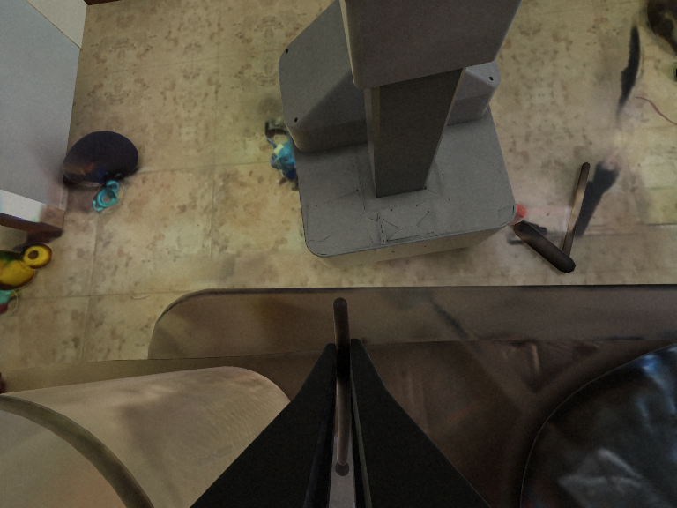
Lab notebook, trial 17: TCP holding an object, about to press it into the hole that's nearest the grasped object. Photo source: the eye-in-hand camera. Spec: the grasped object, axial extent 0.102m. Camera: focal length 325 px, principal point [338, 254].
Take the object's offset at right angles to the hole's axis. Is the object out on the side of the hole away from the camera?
No
